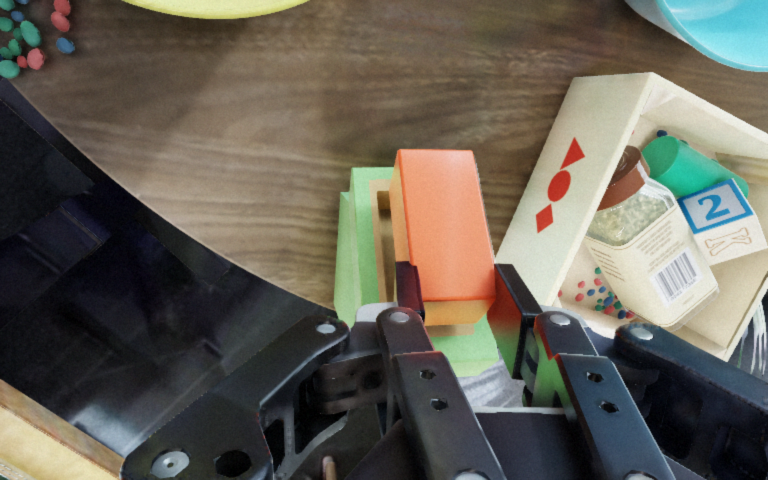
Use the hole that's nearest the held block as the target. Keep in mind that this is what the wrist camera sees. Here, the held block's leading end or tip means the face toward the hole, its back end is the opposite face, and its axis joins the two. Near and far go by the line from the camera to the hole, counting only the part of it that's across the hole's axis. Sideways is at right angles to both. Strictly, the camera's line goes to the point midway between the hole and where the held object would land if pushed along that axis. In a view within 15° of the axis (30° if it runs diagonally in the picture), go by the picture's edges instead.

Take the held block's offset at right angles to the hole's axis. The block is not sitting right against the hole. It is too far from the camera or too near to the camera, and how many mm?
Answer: Too near to the camera, by 2 mm.
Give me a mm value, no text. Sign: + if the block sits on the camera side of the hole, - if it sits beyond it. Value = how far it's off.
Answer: 2
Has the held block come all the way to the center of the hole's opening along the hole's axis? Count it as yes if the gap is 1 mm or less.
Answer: no
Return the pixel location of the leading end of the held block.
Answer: [430, 253]
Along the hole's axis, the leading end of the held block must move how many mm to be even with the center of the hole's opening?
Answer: 7 mm
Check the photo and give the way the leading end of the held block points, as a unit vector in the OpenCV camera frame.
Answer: [-0.14, 0.44, 0.89]
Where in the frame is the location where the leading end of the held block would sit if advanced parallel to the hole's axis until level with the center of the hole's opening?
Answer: [427, 260]
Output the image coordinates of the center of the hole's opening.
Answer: [418, 252]
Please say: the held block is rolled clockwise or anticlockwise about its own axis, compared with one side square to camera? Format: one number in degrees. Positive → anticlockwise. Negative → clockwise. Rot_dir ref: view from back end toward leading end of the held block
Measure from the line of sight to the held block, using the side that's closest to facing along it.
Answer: +32
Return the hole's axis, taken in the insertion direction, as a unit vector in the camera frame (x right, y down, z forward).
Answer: [-0.11, 0.44, 0.89]
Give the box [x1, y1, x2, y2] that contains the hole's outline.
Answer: [376, 189, 465, 324]
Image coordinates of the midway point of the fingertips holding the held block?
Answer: [450, 287]
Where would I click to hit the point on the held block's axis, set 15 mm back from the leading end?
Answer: [439, 236]
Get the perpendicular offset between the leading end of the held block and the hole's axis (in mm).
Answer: 5
